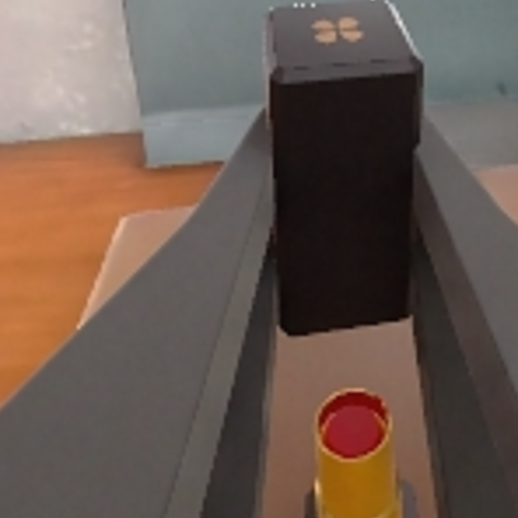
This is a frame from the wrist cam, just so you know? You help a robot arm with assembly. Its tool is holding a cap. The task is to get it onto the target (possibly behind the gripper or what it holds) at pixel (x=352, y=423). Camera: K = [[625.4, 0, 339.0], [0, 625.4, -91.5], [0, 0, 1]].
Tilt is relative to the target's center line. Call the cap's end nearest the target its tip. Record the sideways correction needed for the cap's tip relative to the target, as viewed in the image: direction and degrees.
Right, 3°

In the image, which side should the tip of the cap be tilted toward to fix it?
Right

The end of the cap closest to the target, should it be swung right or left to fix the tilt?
It should be swung right.

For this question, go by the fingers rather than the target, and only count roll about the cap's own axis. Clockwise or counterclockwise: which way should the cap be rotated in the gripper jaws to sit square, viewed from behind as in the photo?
Clockwise

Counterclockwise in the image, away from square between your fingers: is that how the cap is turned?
Yes

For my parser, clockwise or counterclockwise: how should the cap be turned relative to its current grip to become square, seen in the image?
clockwise

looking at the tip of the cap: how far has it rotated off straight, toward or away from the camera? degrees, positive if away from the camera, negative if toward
+11°

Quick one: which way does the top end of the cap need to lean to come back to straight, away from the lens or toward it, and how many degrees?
Away from the lens, 11°
